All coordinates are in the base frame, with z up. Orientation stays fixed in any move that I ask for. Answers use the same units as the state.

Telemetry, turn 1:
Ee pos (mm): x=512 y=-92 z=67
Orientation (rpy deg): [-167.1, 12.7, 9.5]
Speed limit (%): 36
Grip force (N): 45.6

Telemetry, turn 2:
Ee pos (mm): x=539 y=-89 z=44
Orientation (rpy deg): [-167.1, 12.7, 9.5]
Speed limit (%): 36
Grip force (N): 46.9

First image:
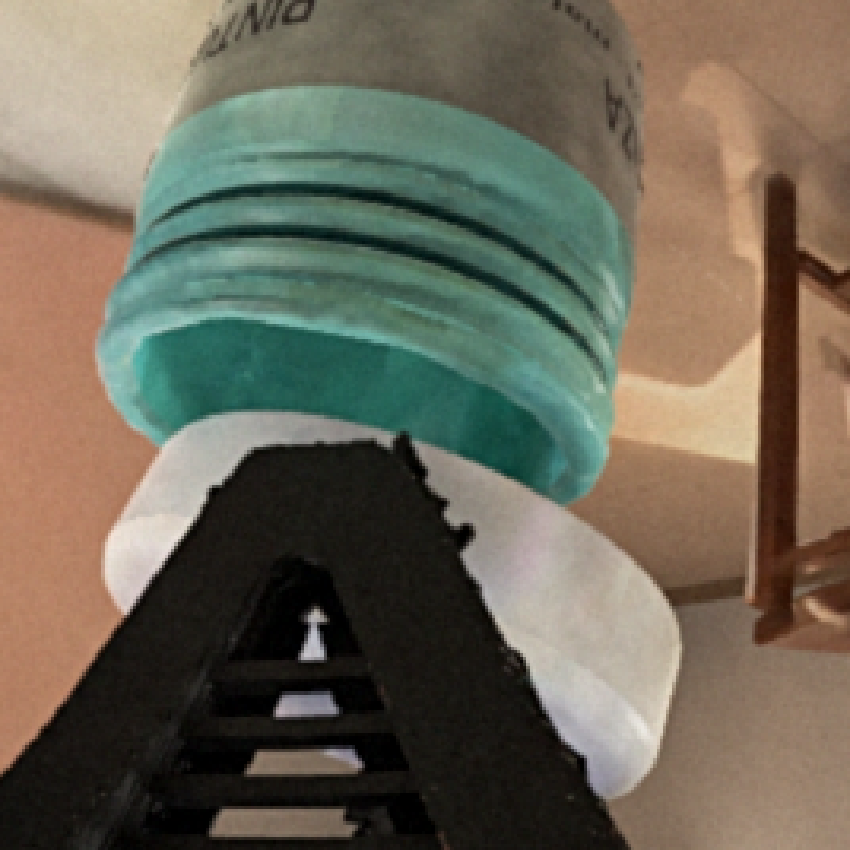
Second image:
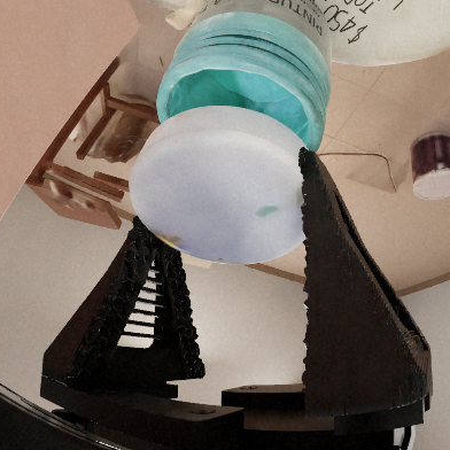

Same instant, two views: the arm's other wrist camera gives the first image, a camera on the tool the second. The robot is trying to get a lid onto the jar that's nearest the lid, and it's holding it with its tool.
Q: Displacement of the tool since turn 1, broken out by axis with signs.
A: x=27 y=3 z=-23
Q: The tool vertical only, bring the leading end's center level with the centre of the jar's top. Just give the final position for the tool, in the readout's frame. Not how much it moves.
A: x=539 y=-89 z=28
